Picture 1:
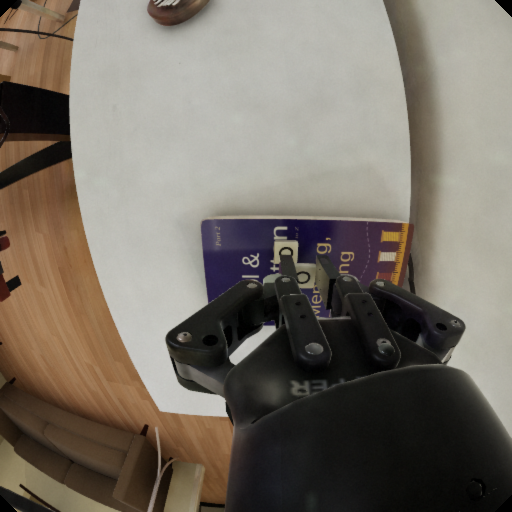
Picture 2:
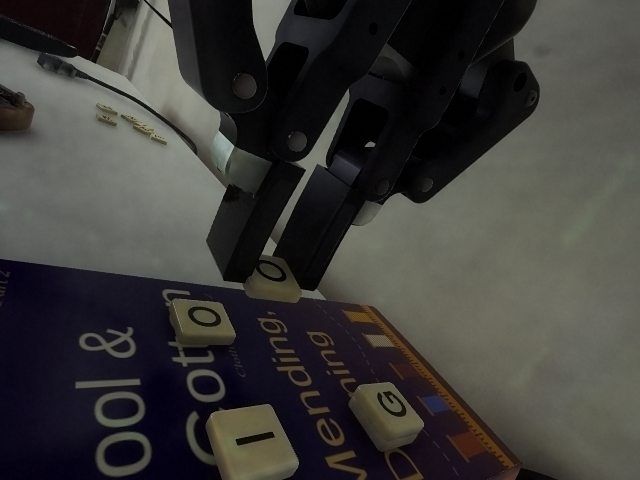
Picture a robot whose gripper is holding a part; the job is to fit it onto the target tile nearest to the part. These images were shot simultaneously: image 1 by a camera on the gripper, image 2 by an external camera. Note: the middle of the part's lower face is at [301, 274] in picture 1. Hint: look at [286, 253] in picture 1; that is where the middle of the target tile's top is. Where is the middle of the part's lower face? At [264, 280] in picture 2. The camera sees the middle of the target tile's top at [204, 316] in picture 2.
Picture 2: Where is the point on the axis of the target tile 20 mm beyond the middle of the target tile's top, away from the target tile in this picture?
[227, 268]
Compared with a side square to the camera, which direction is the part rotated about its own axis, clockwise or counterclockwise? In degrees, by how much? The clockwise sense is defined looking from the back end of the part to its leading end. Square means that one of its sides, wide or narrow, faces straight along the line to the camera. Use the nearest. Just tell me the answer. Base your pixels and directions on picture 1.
Clockwise, 18°
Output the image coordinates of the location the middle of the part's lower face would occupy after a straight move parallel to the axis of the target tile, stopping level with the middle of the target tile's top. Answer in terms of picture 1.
[297, 263]
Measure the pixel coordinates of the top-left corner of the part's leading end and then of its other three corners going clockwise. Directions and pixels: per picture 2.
[231, 257], [279, 266], [298, 304], [246, 297]
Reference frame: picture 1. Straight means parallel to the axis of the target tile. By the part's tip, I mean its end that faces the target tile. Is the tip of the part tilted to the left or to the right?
The tip is tilted to the right.
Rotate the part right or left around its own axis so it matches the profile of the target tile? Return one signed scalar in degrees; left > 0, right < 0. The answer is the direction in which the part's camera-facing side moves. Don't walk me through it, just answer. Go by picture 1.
+1
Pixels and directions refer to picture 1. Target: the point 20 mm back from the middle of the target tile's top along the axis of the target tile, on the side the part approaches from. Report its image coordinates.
[288, 262]
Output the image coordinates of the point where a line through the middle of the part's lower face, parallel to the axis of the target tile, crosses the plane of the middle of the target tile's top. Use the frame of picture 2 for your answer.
[237, 333]
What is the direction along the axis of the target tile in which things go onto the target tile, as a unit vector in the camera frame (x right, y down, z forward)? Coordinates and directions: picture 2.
[-0.46, 0.85, 0.27]
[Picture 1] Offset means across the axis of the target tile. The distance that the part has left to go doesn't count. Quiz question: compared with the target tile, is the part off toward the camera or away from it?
Away from it
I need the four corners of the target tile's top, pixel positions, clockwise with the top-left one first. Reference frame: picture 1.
[274, 241], [298, 241], [297, 264], [274, 264]
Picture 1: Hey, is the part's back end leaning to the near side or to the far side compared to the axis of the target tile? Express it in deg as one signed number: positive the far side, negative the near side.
+6
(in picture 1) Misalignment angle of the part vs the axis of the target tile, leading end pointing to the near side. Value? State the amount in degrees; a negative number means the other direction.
+6
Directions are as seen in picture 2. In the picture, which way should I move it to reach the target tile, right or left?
left
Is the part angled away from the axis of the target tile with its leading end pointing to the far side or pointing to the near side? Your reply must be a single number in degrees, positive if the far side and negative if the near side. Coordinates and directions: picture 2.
+6
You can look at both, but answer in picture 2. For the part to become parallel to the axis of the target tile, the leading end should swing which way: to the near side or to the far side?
Near side
